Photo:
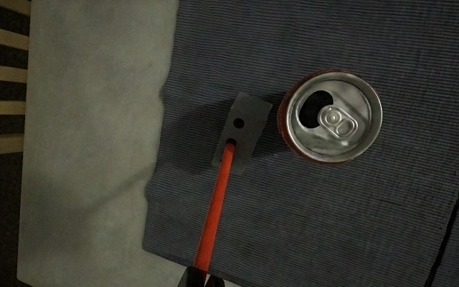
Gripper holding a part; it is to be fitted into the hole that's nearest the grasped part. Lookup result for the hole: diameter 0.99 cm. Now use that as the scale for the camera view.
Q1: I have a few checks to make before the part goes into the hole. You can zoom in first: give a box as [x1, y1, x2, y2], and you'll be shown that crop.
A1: [170, 90, 270, 190]
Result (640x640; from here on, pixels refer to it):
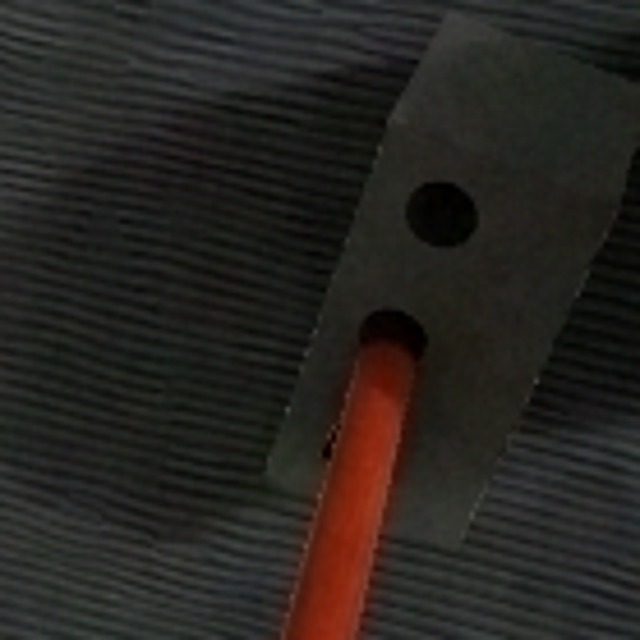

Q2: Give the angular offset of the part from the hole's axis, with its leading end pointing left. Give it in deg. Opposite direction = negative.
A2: 5

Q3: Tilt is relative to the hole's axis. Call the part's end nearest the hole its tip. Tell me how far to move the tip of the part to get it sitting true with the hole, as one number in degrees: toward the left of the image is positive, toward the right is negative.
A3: -5°

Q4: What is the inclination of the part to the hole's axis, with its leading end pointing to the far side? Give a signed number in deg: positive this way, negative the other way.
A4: -1

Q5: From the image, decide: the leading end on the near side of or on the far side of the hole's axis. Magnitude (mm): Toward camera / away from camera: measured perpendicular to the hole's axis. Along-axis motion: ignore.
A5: Far side, 2.7 mm
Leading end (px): (386, 360)
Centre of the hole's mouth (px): (392, 339)
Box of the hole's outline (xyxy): [358, 309, 426, 368]
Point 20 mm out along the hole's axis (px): (358, 419)
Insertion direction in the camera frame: [0.22, -0.53, 0.82]
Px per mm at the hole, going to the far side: 5.8
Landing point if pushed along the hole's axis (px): (389, 354)
